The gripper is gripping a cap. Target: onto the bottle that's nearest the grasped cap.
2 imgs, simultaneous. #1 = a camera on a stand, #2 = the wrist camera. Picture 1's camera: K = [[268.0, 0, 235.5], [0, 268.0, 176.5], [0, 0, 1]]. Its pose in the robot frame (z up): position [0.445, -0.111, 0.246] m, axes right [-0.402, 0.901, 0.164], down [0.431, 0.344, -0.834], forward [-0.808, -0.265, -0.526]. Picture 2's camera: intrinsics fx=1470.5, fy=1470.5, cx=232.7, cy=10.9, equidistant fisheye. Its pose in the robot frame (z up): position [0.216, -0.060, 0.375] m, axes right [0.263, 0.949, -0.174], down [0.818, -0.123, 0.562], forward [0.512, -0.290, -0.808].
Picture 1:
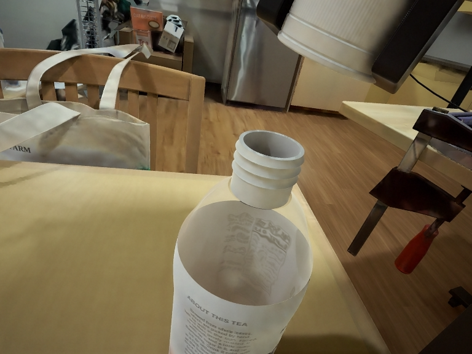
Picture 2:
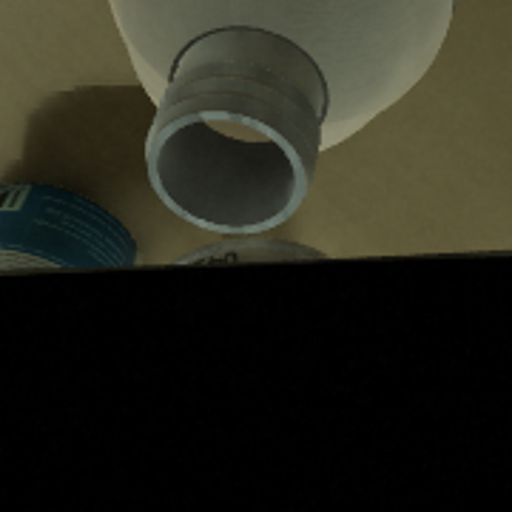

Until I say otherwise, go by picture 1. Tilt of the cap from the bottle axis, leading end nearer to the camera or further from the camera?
Further
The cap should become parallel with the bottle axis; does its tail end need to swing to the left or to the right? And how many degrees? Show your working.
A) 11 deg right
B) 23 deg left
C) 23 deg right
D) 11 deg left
Leading end at (326, 58)
10 mm back along its center line: (345, 22)
If it were straight, that would be at (338, 20)
The difference has a component of 7.1 px to the right
At about 3.65 px/mm, that's 7.1 / 3.65 = 1.9 mm
Its tail end leans asin(1.9 / 10) = 11° that way, so its leading end points to the left
=> D
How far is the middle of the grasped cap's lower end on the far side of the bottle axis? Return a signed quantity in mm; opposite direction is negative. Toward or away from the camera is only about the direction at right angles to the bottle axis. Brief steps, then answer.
Picture 1: leading end at (326, 58), bottle at (271, 143)
Picture 2: leading end at (252, 323), bottle at (225, 174)
Let g be the gap along the axis, d the offset away from picture 1's camera, and s the offset to the right in picture 1
s ≈ 9.5 mm
In picture 1 it looks 28.5 mm out along the axis: 0.92 g + 0.39 d - 0.02 s = 28.5
In picture 2 it looks 18.8 mm out along the axis: 0.67 g - 0.6 d - 0.43 s = 18.8
Solving: g = 32.1 mm, d = -2.3 mm
=> -2.3
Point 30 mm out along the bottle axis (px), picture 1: (293, 58)
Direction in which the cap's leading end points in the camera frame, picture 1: [-0.33, 0.74, 0.58]
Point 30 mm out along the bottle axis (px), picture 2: (187, 313)
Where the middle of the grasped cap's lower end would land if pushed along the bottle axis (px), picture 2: (286, 172)
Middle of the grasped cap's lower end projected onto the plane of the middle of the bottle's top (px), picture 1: (296, 152)
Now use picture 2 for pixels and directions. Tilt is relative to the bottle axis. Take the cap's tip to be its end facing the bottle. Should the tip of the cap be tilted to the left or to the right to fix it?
The tip should be tilted to the right.
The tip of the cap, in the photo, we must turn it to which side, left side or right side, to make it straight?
right
